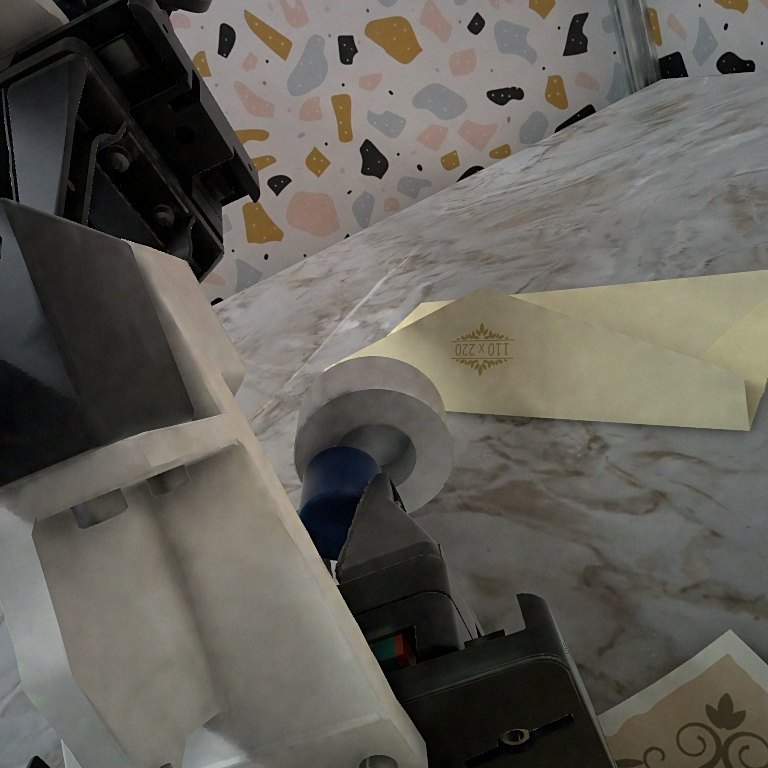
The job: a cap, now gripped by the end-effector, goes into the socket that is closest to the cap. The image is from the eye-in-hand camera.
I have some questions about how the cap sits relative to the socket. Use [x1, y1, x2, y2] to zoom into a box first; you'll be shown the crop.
[250, 330, 510, 590]
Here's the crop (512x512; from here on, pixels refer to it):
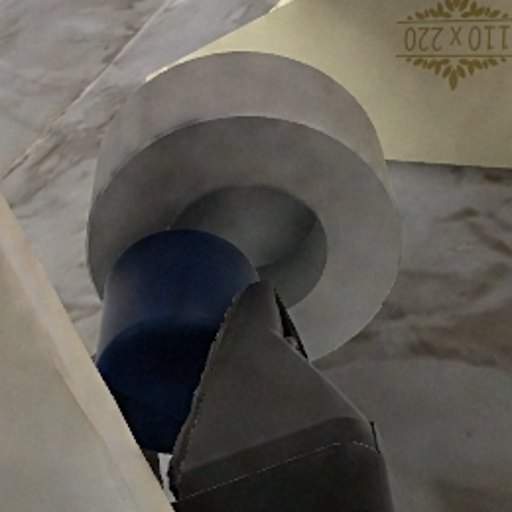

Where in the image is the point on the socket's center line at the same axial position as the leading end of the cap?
[245, 256]

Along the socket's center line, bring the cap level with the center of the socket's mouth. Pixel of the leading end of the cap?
[183, 291]

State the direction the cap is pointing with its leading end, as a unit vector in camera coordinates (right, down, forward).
[-0.04, -0.44, 0.90]

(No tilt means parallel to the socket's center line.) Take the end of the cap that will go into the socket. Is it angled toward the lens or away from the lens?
Away from the lens

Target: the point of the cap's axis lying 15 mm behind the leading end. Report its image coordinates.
[181, 349]

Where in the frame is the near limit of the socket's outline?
[244, 182]

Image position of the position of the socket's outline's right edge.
[327, 251]

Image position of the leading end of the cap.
[183, 294]

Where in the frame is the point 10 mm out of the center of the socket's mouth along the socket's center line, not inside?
[246, 289]

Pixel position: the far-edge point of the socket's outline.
[245, 320]

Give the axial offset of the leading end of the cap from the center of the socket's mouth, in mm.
0.9

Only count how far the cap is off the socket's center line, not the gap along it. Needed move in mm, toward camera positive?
7.3 mm

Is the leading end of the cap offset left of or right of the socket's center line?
Left

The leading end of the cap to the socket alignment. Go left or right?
Right

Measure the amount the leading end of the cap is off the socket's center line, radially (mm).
12.7
